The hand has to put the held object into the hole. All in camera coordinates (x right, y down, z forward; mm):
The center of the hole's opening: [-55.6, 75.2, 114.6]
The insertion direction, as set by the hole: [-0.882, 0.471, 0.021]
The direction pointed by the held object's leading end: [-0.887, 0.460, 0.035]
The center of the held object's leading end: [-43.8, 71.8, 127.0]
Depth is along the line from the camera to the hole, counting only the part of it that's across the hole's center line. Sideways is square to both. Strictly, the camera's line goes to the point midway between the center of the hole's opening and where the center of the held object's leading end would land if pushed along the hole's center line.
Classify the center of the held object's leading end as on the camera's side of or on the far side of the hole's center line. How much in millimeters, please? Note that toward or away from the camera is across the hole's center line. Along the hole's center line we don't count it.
12.8 mm to the far side

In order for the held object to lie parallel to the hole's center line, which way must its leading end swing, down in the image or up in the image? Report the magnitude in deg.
1.0 deg down

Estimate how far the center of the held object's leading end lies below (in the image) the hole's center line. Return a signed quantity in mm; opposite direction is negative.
-1.8

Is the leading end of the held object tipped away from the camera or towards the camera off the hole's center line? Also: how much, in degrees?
0.5 deg away
